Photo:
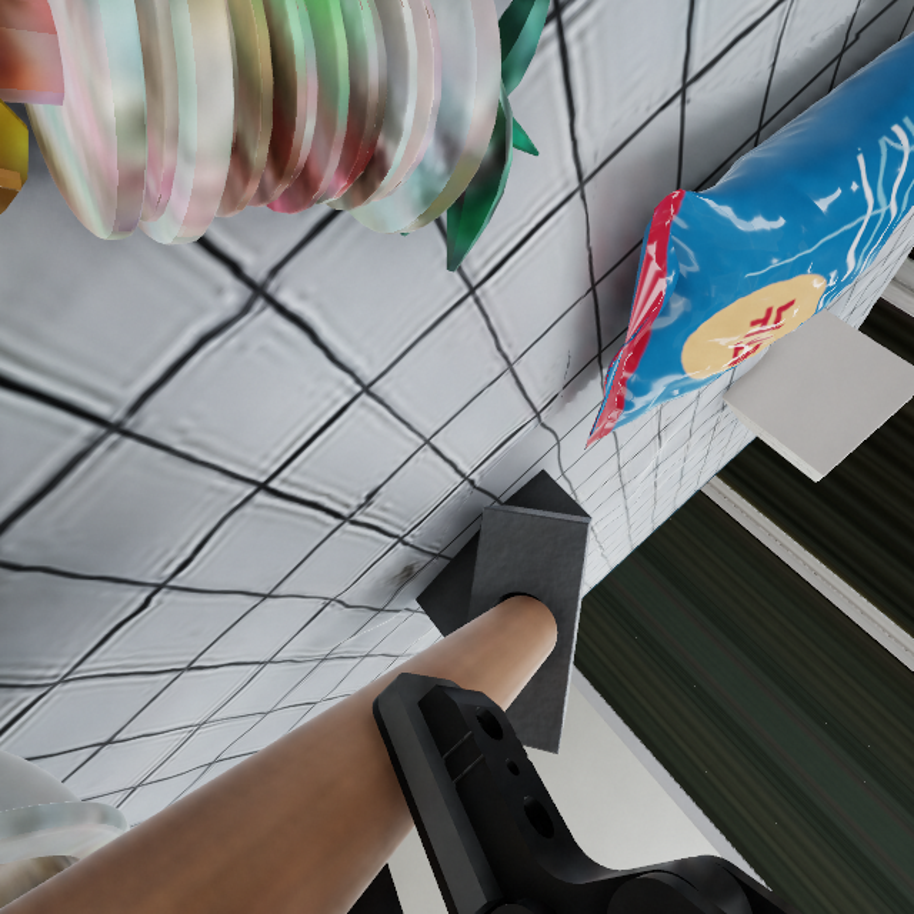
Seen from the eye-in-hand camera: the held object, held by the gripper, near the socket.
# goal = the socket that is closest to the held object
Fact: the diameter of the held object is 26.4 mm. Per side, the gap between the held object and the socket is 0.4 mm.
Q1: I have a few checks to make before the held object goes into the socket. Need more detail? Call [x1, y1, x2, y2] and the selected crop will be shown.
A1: [430, 540, 620, 730]
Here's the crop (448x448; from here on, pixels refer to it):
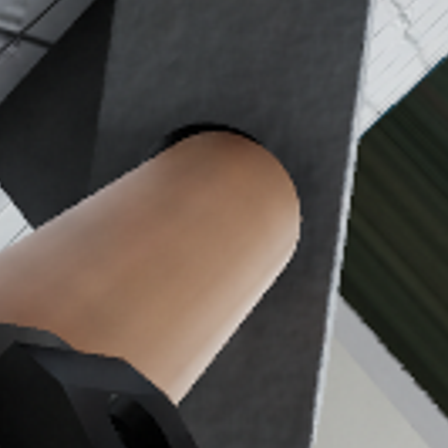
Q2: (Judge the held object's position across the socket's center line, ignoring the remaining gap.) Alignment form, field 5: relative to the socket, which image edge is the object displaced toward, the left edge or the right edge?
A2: Right edge
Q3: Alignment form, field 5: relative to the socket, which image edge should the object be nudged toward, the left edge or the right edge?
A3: Left edge
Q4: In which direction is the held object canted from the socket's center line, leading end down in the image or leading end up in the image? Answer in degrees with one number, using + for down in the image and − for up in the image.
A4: 0
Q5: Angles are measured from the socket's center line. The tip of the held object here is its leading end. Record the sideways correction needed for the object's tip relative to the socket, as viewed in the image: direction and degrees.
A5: Left, 6°
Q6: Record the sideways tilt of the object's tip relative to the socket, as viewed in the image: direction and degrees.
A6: Right, 6°
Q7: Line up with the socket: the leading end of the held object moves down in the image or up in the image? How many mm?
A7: 0 mm
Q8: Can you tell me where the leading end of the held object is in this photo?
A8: [222, 210]
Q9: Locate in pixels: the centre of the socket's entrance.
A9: [210, 203]
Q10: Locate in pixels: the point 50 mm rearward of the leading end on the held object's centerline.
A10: [134, 289]
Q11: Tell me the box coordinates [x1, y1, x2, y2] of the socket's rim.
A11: [133, 123, 290, 283]
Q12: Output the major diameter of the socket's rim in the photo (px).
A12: 165 px
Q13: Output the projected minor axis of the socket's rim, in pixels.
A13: 153 px
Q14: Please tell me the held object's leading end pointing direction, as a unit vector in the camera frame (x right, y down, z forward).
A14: [0.34, 0.07, 0.94]
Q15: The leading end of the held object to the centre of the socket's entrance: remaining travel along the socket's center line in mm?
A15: Can't tell exactly from nearly end-on: about 0 to 23 mm. A look from the side would help.
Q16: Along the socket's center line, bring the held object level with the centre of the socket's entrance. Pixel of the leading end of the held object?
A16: [226, 204]
